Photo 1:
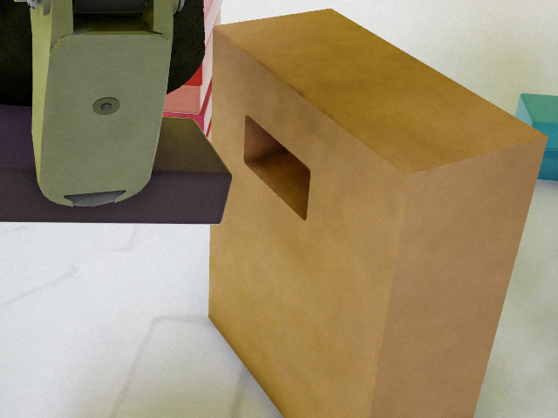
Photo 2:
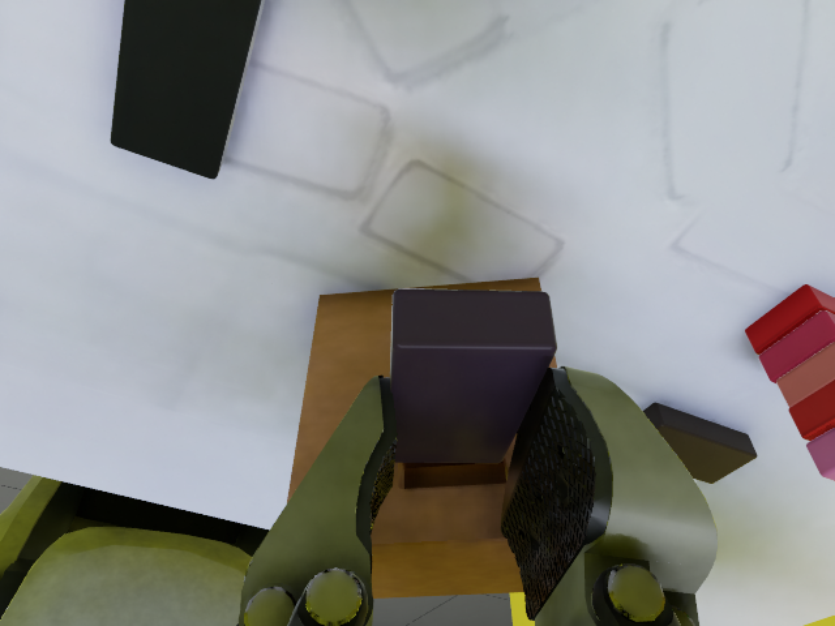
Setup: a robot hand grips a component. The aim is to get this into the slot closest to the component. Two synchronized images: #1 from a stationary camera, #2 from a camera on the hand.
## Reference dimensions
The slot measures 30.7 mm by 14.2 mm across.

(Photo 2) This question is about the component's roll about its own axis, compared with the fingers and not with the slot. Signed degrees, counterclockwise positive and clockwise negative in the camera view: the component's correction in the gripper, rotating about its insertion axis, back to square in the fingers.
-2°
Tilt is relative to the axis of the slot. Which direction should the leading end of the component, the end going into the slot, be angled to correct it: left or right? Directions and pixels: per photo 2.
right
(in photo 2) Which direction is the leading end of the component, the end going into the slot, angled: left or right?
left
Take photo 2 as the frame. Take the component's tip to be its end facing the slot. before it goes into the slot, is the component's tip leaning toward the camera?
no
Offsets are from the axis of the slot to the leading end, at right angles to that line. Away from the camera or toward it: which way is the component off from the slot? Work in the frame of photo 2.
toward
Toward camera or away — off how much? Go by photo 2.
3.8 mm toward the camera.
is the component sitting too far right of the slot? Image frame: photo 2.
no
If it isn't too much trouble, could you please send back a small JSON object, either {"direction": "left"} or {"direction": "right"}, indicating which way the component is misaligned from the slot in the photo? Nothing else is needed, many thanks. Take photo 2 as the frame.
{"direction": "left"}
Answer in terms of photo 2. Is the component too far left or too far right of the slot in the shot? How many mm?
Left, 1.1 mm
